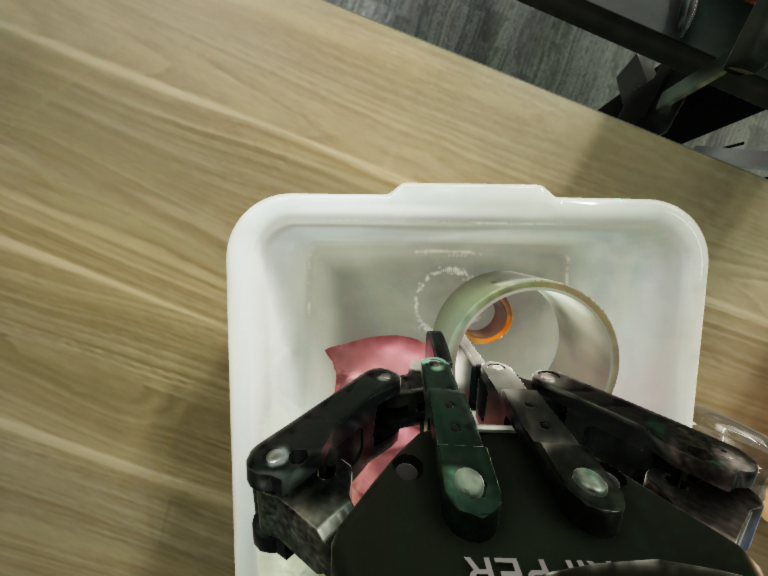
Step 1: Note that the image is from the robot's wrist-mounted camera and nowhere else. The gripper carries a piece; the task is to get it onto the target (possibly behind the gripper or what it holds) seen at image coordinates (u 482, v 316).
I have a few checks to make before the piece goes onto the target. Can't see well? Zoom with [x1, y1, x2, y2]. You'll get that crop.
[370, 210, 610, 450]
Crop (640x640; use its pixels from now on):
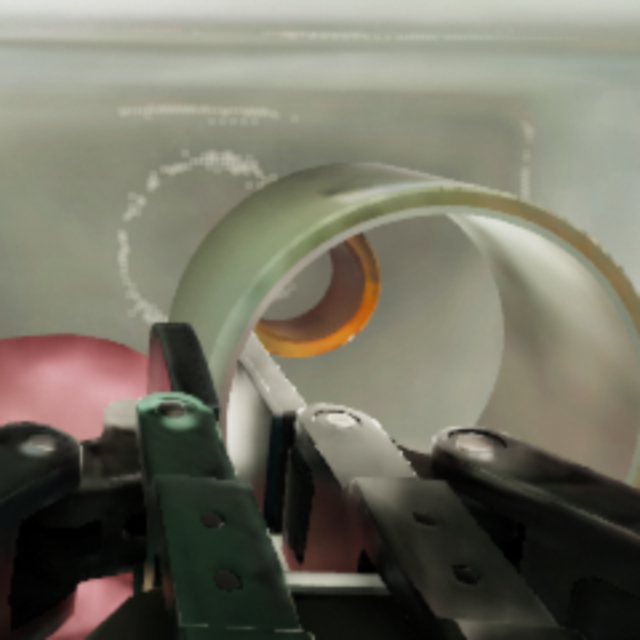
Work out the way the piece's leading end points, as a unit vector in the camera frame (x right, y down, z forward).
[0.01, -0.15, 0.99]
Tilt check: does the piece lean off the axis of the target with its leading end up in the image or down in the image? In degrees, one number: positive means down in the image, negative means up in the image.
-3
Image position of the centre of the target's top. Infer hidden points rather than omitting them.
x=300, y=283
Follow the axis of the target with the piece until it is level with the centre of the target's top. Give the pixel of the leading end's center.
x=284, y=302
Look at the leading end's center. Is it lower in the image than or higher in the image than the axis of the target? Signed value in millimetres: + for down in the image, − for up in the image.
5.8
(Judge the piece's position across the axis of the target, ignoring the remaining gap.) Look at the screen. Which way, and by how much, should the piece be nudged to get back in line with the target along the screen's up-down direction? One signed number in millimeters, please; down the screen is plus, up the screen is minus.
-5.8 mm
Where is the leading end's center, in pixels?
x=344, y=345
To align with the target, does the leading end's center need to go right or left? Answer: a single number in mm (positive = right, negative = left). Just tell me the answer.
4.7
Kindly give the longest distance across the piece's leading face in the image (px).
367 px
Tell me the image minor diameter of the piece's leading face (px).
345 px
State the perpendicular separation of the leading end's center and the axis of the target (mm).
7.4 mm
